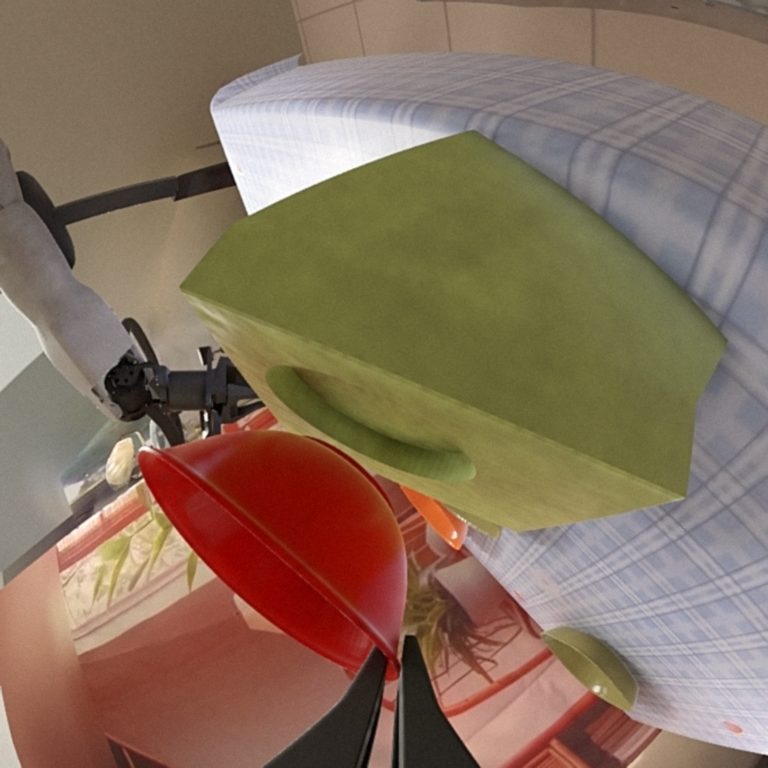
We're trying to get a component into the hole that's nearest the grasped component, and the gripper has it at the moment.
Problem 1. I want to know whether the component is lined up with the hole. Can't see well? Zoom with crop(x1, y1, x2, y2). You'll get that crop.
crop(190, 350, 540, 700)
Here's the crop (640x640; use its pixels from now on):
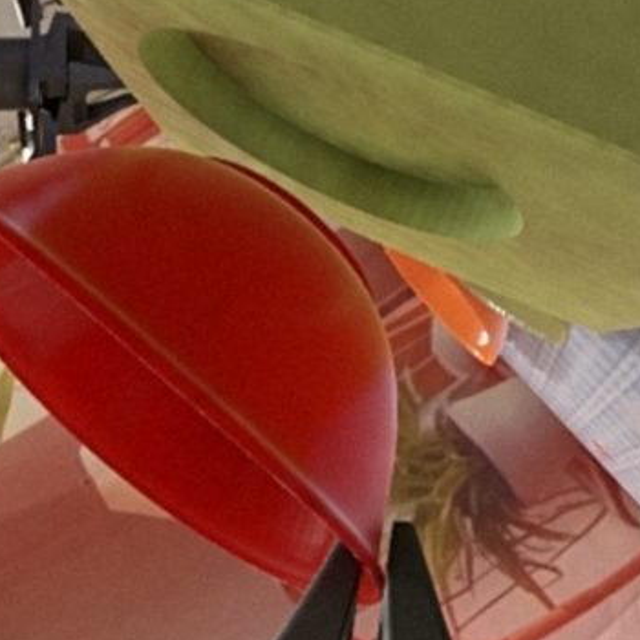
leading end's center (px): (263,259)
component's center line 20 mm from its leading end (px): (204,325)
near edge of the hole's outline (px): (353,87)
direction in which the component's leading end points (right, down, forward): [0.51, -0.50, 0.70]
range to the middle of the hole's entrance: 13.1 cm
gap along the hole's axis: 21.8 mm
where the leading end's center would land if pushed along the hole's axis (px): (308,170)

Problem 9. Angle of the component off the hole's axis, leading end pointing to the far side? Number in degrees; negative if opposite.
25

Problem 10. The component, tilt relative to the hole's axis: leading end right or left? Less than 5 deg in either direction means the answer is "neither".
right

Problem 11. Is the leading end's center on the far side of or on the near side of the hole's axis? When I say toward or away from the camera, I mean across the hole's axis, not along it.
far side
